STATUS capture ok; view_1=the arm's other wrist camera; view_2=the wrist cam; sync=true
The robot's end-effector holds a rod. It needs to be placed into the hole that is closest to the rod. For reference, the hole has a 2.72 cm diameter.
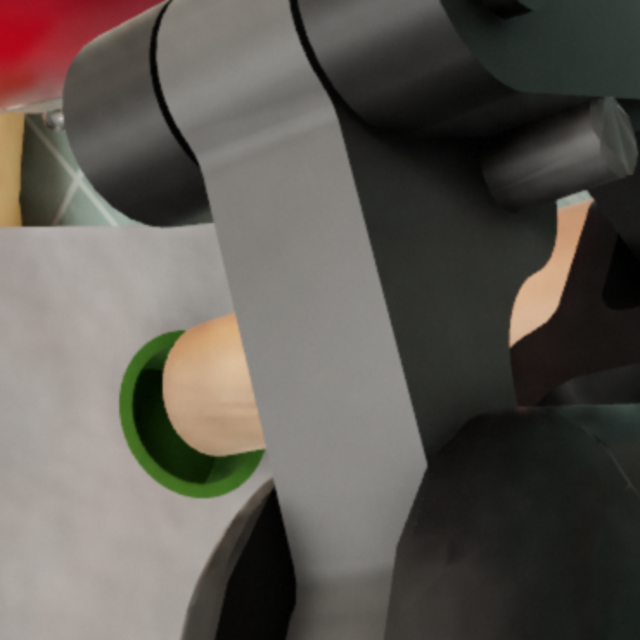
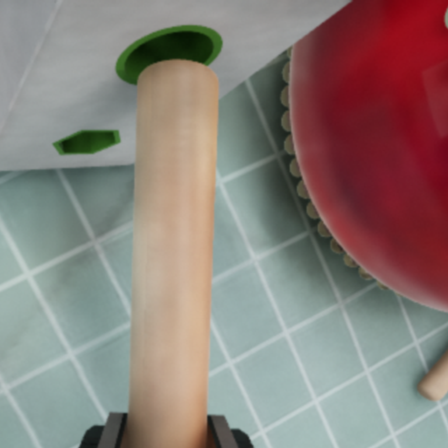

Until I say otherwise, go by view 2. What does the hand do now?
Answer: Tilt the rod's back end 13 degrees to the right, pivoting on its leading end. Move the rod 2.0 mm to the left and 1.8 mm nearer to the camera. Then push it straight in.
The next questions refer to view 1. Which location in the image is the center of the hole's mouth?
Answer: [197, 411]
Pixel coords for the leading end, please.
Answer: [206, 390]
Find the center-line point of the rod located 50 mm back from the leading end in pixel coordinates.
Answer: [413, 338]
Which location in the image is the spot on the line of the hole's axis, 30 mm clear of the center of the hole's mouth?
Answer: [287, 356]
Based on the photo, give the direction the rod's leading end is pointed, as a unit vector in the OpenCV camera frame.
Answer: [-0.80, 0.31, 0.51]
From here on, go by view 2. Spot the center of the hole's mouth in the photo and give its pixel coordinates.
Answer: [168, 59]
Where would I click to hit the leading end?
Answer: [178, 74]
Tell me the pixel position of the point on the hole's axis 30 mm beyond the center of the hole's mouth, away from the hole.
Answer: [188, 161]
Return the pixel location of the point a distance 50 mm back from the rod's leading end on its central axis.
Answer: [173, 242]
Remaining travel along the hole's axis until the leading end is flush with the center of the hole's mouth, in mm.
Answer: 4.1 mm
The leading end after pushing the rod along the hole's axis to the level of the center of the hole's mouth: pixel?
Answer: [175, 60]
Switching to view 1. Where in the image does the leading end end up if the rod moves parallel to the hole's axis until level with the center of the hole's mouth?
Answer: [194, 397]
